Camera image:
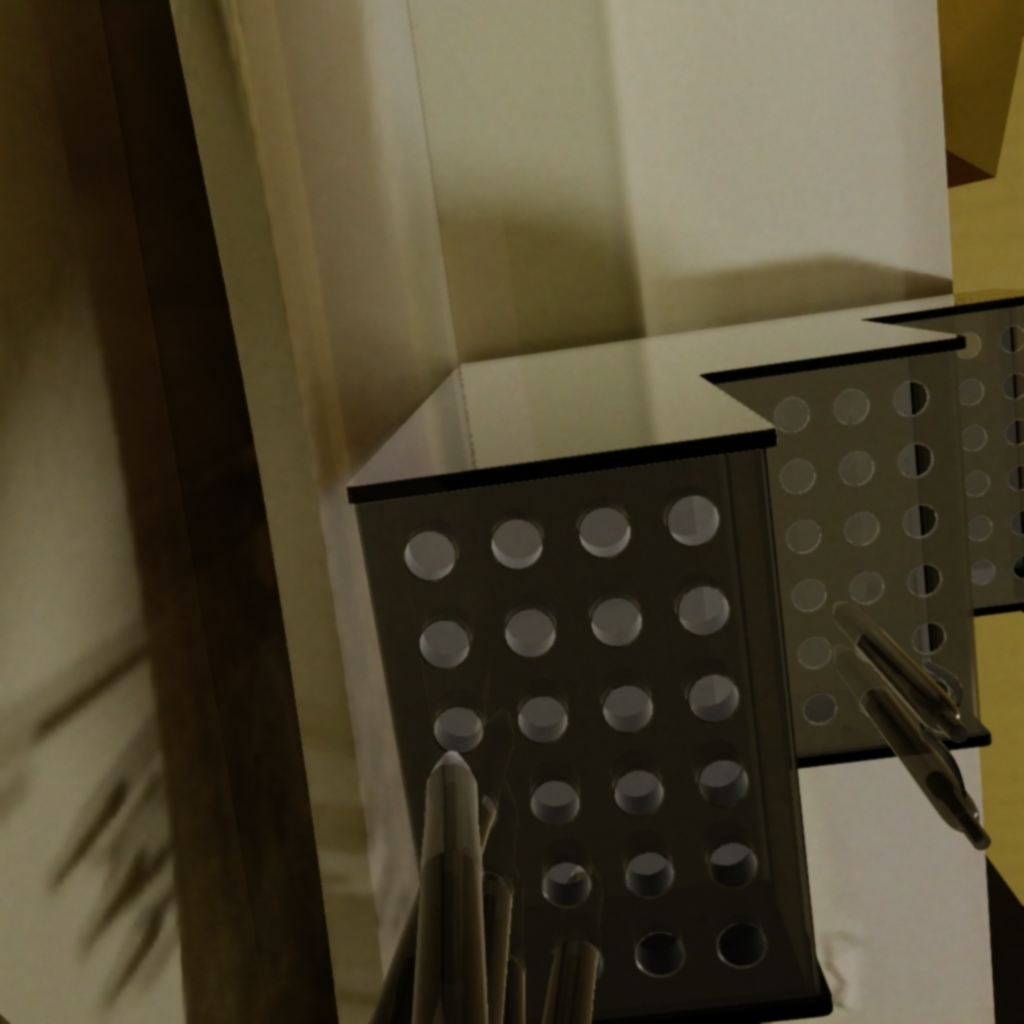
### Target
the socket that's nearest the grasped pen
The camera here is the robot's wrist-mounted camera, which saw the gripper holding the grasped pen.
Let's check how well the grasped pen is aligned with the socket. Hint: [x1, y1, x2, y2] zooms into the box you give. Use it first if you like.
[370, 650, 560, 840]
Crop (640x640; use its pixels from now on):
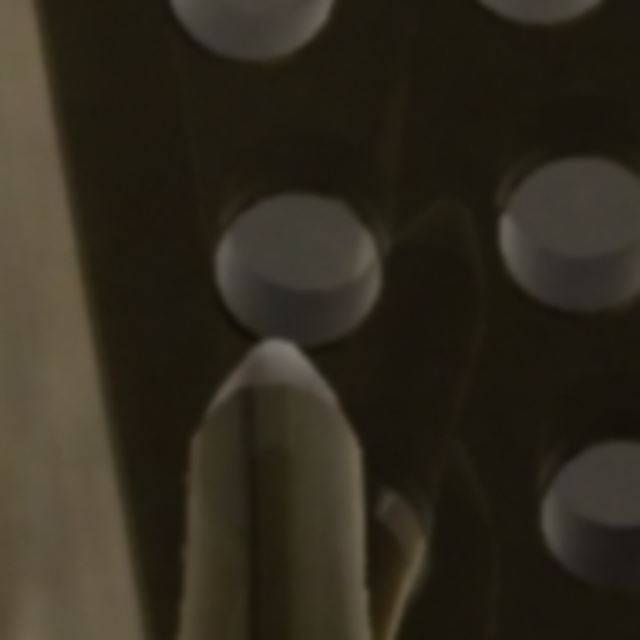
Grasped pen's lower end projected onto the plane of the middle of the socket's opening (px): [286, 312]
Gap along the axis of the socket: 8 mm
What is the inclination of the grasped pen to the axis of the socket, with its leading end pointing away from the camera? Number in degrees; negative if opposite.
3.1
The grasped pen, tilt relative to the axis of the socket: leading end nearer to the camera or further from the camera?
Further
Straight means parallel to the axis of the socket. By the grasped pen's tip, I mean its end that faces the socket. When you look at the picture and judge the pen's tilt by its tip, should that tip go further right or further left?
The tip should go further right.
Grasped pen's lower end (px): [275, 361]
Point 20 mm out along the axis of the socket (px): [268, 398]
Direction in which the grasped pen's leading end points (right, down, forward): [-0.05, -0.17, 0.98]
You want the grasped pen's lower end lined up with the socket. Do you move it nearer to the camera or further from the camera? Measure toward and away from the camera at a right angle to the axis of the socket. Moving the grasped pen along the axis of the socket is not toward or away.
Nearer
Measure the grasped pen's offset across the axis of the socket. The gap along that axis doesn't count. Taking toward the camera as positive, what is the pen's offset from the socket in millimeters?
-3 mm
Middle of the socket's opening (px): [298, 272]
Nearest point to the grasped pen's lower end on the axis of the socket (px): [286, 320]
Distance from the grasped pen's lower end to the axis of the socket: 3 mm
